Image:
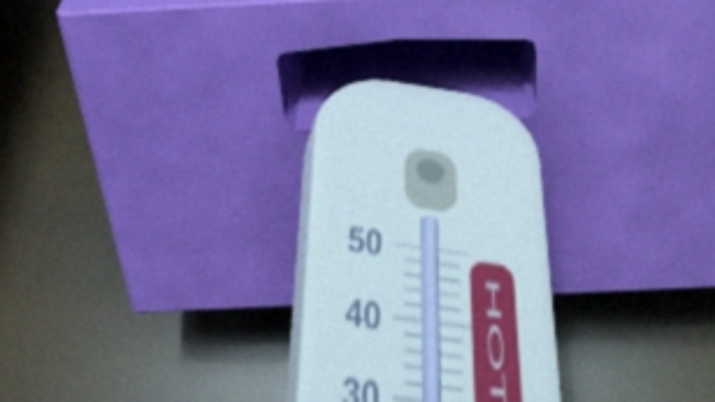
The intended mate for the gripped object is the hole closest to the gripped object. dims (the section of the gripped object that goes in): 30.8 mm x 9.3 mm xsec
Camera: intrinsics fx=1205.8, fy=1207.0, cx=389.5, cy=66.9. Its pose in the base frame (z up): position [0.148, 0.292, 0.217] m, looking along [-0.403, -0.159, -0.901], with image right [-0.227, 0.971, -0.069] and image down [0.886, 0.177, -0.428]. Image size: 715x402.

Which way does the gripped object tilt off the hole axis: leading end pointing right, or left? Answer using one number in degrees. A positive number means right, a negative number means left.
0
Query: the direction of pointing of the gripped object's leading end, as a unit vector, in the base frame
[-0.93, -0.23, -0.28]
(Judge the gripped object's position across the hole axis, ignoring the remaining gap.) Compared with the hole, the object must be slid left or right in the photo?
Left
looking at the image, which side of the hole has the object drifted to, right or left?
right
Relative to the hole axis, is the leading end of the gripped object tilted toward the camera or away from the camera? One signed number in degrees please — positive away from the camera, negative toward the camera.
-16
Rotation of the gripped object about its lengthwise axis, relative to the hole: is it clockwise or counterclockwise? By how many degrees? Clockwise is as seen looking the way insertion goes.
Clockwise, 17°
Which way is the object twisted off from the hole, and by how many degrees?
Clockwise, 17°
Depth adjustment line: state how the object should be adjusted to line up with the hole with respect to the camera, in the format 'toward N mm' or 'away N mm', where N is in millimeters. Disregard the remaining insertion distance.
toward 1.6 mm
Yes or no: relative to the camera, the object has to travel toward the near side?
Yes
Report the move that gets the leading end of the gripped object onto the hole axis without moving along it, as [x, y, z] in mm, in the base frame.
[-0.4, -2.0, 1.5]
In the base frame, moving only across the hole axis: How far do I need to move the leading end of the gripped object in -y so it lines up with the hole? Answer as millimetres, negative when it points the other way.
2.0
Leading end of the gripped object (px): [421, 103]
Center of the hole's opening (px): [407, 82]
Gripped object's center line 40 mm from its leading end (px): [423, 367]
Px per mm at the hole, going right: 7.1
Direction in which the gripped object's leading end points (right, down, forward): [0.01, -0.75, 0.66]
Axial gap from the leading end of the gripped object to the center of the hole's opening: 2.9 mm
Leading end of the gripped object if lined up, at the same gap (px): [407, 93]
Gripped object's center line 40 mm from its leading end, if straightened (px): [425, 308]
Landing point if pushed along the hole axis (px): [421, 91]
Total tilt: 16°
